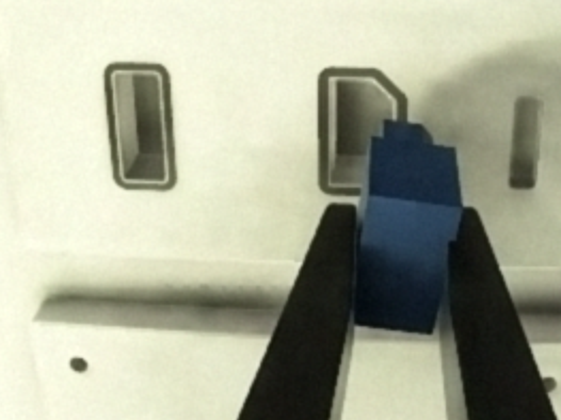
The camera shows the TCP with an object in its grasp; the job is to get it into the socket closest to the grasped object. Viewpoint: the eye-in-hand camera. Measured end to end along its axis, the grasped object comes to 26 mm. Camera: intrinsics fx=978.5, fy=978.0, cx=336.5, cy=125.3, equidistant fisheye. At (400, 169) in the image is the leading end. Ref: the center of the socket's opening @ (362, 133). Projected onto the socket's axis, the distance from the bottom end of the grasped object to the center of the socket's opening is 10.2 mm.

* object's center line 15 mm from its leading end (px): (401, 222)
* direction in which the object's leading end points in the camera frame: [0.05, -0.46, 0.89]
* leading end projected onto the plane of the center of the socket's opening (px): (400, 142)

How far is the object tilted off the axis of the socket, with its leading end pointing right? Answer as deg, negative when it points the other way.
-1

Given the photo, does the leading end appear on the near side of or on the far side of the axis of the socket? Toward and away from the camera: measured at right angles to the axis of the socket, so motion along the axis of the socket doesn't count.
far side

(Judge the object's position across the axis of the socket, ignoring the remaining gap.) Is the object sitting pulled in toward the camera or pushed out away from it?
Pushed out away from the camera, 1.3 mm.

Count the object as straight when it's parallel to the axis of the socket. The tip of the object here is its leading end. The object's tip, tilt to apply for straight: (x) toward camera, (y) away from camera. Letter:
y
